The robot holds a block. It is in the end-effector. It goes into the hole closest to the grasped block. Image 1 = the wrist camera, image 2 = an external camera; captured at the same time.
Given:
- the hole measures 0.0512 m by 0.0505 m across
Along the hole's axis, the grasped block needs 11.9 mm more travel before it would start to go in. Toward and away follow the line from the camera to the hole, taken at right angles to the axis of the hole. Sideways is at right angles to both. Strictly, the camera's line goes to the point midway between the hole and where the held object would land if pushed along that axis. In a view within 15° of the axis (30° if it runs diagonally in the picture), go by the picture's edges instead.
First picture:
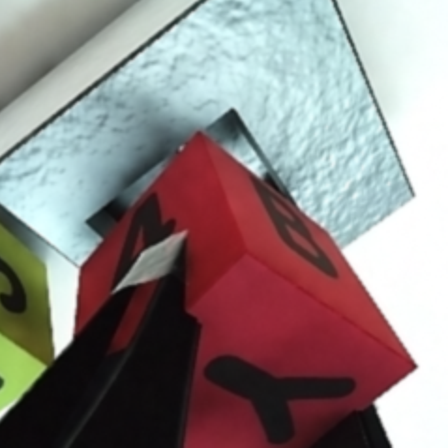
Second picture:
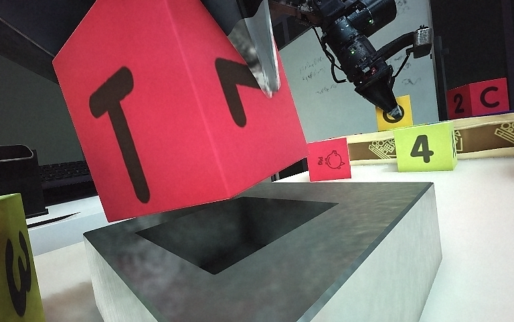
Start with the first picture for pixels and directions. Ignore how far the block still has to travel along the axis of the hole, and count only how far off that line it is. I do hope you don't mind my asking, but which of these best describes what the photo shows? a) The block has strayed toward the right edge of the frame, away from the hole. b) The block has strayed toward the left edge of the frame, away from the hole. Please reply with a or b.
b

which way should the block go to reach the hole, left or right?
right

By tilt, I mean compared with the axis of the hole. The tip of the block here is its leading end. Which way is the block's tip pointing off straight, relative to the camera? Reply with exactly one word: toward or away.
away

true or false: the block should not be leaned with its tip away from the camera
true

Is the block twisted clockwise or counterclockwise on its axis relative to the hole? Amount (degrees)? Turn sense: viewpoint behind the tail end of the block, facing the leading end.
counterclockwise, 15 degrees

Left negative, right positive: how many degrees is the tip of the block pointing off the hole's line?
7°
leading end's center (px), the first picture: [207, 248]
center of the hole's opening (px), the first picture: [206, 222]
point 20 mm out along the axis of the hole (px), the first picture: [229, 262]
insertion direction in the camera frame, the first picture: [-0.32, -0.54, 0.77]
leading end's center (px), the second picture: [218, 186]
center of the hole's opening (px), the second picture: [235, 218]
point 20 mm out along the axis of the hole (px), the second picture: [225, 160]
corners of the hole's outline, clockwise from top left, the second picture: [133, 232], [242, 196], [339, 203], [214, 275]
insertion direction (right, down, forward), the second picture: [0.15, 0.99, 0.05]
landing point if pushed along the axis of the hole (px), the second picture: [224, 220]
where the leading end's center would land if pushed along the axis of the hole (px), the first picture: [194, 225]
